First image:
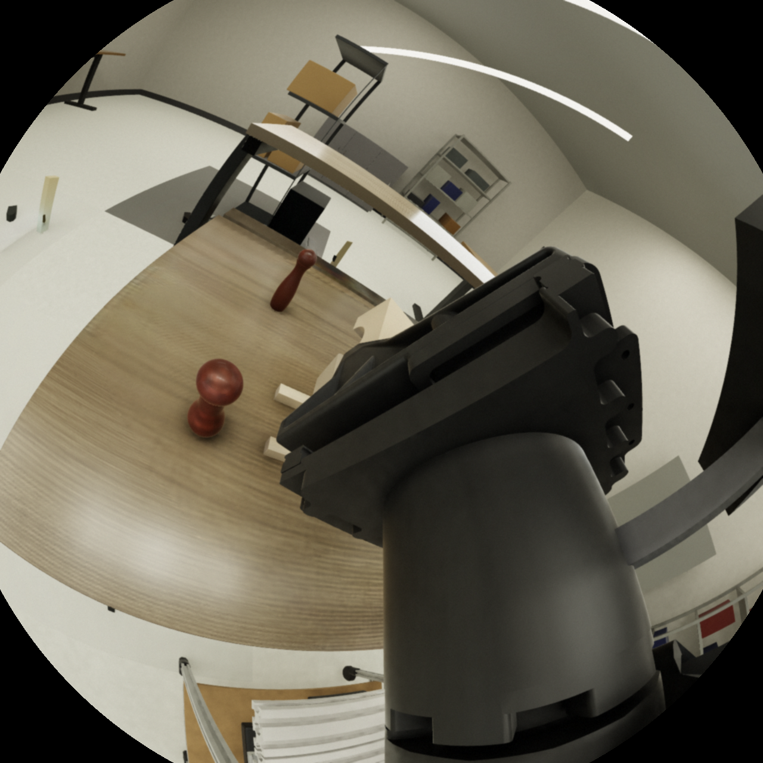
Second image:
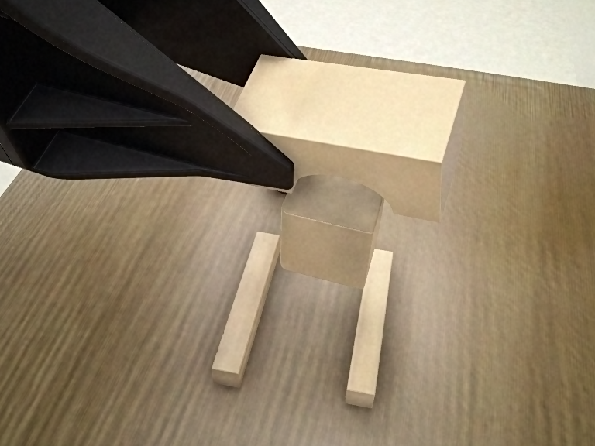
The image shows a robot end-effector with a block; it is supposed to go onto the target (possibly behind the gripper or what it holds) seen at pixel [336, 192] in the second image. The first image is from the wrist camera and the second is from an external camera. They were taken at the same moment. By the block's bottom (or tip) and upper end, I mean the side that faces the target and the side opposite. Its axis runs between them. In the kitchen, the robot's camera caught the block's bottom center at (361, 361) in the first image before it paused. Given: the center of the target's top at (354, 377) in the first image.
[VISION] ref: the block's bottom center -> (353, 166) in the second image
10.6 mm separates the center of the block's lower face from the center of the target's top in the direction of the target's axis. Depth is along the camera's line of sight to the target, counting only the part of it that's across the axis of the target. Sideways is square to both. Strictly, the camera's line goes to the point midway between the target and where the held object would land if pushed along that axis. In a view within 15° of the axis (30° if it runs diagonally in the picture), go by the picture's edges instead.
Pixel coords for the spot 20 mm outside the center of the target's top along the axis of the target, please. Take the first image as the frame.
(373, 358)
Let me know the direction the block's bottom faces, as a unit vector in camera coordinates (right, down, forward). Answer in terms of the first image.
[-0.77, 0.35, 0.54]
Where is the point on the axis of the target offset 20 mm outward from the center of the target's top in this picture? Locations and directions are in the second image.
(340, 144)
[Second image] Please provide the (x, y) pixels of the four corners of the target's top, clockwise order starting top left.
(303, 155), (390, 174), (372, 233), (278, 211)
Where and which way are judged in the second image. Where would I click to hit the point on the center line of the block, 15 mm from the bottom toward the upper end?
(348, 135)
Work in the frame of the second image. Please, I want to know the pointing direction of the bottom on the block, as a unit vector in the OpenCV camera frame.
[0.17, 0.53, 0.83]
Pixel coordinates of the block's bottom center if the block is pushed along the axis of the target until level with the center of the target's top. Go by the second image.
(350, 190)
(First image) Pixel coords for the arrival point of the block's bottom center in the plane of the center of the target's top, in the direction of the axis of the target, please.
(352, 371)
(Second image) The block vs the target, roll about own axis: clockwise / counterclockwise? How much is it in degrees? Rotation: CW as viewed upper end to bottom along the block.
Clockwise, 3.6 degrees
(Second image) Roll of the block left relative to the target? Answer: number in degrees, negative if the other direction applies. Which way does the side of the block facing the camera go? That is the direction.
3.6
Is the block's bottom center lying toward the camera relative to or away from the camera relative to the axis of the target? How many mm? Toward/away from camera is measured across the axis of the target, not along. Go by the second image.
Away, 1 mm
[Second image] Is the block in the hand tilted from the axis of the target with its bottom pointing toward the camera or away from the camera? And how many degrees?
Away, 11.7 degrees
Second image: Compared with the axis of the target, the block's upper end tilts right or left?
Left
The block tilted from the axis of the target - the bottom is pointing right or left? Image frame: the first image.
Left
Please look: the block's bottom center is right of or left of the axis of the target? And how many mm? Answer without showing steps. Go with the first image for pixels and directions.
Left, 4 mm
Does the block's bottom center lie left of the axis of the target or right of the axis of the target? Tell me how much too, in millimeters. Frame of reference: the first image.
Left, 4 mm
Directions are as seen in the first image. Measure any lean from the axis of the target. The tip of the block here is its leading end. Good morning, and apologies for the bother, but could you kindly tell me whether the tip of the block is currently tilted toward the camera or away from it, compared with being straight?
Away
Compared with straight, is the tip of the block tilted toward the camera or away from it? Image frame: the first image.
The tip is tilted 2.0° away from the camera.
